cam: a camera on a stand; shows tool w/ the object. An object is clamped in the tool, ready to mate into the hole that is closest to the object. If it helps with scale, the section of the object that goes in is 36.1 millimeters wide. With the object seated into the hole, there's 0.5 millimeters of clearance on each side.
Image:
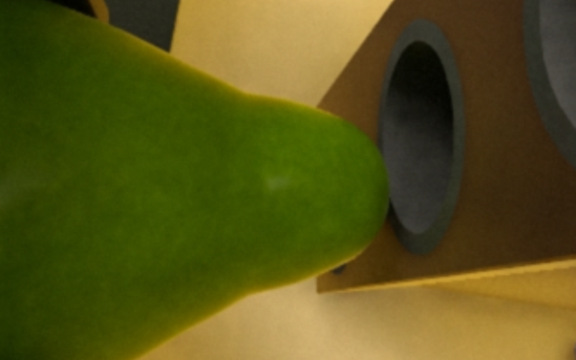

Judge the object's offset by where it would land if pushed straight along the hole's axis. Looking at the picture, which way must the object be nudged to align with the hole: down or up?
Up

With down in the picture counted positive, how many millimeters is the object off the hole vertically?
10.2 mm

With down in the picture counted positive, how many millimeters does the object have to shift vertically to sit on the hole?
-10.2 mm

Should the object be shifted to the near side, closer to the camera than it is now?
Yes
